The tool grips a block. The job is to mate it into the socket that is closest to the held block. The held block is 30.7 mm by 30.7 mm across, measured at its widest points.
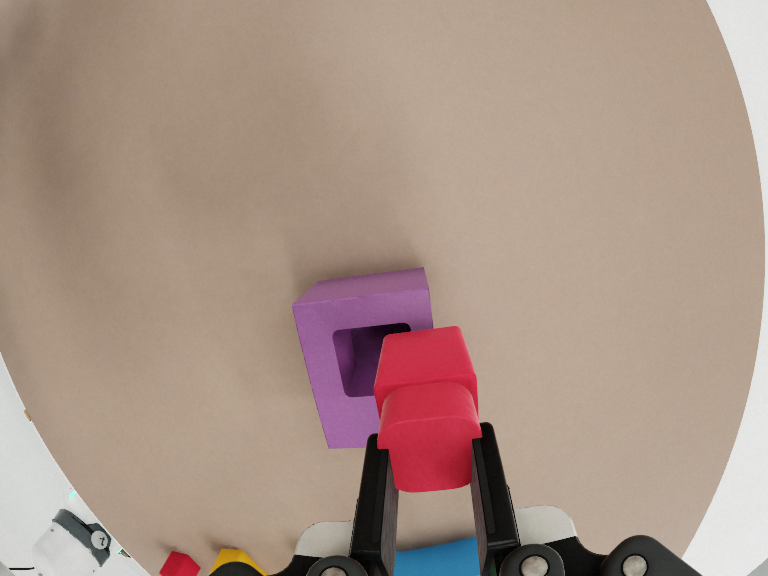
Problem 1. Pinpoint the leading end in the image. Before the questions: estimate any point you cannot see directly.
(426, 365)
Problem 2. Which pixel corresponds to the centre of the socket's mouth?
(375, 362)
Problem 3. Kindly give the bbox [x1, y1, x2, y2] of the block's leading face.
[382, 324, 466, 401]
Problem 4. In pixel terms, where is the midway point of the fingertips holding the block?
(431, 450)
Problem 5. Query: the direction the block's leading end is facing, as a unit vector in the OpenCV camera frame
[0.08, -0.23, 0.97]
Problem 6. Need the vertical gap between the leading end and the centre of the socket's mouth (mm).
1.7 mm
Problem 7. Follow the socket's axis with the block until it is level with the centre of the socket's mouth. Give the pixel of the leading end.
(426, 363)
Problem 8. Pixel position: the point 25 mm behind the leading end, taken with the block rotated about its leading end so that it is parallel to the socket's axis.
(429, 398)
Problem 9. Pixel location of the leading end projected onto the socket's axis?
(375, 364)
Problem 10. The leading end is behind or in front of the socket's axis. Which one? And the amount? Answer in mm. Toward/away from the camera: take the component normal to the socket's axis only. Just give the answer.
In front, 0.7 mm
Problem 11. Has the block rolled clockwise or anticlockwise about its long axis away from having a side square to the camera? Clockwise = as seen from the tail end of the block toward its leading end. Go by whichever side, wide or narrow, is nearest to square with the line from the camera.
Anticlockwise
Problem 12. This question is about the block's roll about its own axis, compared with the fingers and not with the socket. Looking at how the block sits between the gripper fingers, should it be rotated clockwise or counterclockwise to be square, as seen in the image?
Clockwise
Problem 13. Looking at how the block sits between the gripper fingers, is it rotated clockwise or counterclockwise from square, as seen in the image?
Counterclockwise
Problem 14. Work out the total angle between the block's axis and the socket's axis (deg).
1 deg
